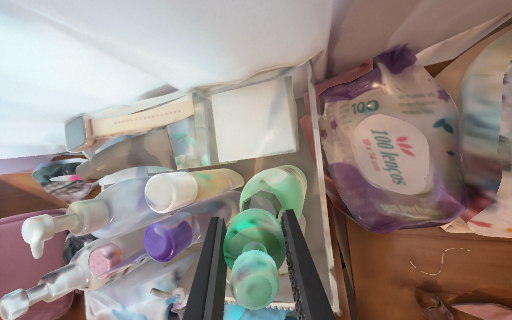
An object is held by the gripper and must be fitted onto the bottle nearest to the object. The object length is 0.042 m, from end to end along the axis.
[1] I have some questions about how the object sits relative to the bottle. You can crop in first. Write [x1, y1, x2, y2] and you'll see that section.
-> [130, 160, 290, 320]
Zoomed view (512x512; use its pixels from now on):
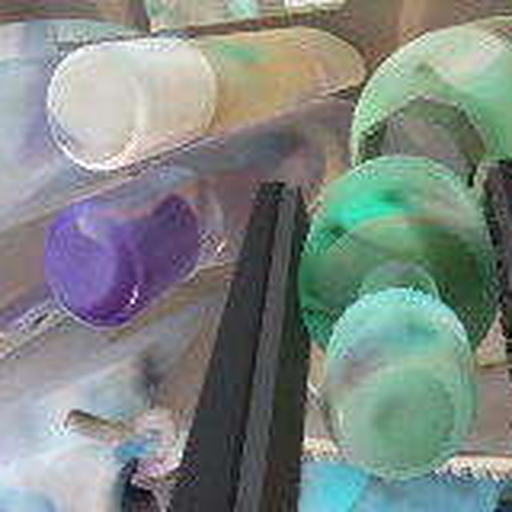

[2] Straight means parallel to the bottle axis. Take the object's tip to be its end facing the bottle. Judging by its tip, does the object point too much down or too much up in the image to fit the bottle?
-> up

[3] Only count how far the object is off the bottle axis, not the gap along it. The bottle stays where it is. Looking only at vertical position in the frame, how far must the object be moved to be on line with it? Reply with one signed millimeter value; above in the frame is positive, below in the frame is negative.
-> +8.5 mm

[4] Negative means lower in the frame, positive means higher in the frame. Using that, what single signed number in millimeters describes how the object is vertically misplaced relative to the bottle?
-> -8.5 mm

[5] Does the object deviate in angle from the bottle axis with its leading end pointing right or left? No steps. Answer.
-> left

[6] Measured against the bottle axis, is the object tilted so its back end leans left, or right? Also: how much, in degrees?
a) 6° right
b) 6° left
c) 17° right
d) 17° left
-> c
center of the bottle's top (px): [412, 173]
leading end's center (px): [399, 239]
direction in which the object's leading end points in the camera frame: [0.00, -0.11, 0.99]
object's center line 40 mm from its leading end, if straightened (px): [302, 364]
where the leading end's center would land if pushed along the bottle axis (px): [418, 213]
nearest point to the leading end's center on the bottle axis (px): [392, 193]
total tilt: 18°
